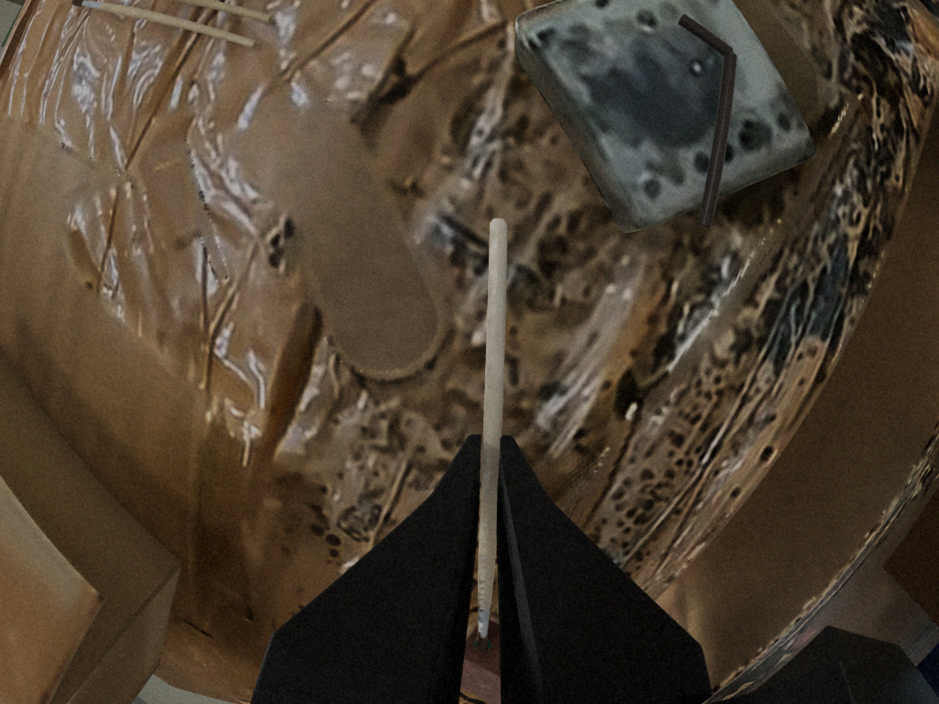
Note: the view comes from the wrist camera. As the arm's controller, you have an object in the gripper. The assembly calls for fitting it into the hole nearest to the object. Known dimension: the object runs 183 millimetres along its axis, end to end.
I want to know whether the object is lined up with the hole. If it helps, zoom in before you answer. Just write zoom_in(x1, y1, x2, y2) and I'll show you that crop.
zoom_in(430, 600, 530, 700)
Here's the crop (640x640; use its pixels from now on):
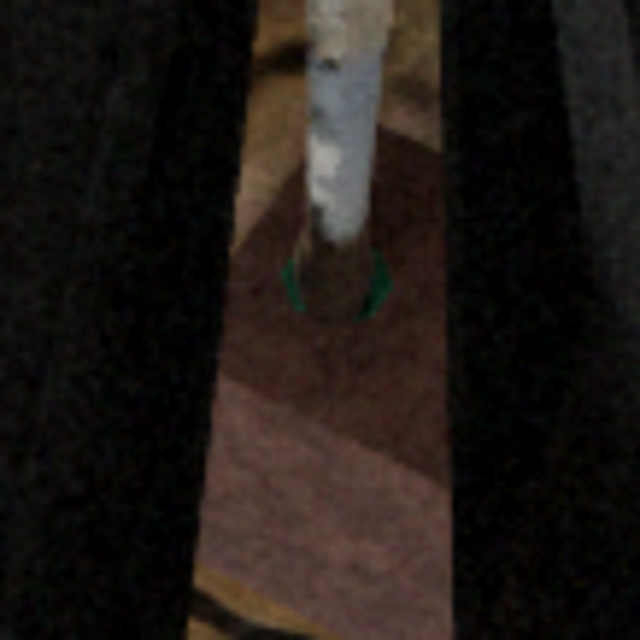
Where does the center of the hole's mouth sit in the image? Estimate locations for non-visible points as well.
(337, 279)
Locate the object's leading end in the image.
(331, 304)
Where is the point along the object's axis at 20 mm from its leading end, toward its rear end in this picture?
(338, 196)
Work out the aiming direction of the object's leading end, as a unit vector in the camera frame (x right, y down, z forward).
[0.00, 0.88, 0.47]
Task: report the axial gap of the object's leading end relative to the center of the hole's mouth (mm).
1.5
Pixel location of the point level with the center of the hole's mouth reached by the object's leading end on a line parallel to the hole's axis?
(330, 312)
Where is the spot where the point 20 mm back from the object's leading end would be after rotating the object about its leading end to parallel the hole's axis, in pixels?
(343, 188)
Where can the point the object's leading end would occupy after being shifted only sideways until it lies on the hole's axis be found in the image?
(338, 271)
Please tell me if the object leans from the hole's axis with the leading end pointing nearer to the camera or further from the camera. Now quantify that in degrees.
2 deg further
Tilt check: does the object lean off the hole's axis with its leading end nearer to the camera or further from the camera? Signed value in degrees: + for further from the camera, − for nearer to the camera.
2
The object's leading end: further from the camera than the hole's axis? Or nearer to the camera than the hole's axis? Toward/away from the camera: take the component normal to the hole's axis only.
Nearer
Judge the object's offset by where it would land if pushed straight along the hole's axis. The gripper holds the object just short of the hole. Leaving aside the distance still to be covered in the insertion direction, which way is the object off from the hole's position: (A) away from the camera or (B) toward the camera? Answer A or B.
B
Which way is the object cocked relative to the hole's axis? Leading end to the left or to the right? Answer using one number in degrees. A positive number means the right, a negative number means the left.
1
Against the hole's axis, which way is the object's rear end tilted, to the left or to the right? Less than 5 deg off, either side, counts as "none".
none
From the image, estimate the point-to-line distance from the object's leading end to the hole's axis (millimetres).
2.9
